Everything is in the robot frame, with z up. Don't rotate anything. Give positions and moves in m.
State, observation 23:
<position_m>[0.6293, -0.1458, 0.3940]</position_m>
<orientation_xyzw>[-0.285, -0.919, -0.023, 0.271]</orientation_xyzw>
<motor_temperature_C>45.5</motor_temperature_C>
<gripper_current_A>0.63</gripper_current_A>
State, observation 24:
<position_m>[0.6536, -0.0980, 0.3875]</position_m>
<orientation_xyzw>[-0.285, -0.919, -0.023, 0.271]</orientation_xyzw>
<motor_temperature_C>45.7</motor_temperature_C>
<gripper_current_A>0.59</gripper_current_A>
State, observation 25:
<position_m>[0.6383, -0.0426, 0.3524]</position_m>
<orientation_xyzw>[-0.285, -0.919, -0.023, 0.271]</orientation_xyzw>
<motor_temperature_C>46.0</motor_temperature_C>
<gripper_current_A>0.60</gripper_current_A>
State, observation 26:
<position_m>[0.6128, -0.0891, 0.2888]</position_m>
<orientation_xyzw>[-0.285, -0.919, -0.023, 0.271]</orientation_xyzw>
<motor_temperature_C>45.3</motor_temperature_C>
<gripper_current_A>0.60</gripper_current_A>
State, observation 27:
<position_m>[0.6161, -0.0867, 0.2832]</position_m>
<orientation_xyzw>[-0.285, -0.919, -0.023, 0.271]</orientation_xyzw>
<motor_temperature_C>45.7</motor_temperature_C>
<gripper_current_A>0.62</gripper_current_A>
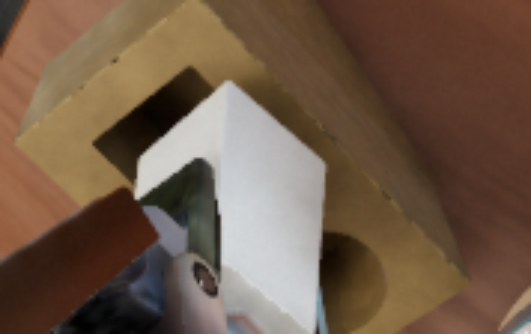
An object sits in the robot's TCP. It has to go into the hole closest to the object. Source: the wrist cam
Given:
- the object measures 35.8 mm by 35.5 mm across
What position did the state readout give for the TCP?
[0.6161, -0.0867, 0.2832]

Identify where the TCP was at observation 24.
[0.6536, -0.0980, 0.3875]
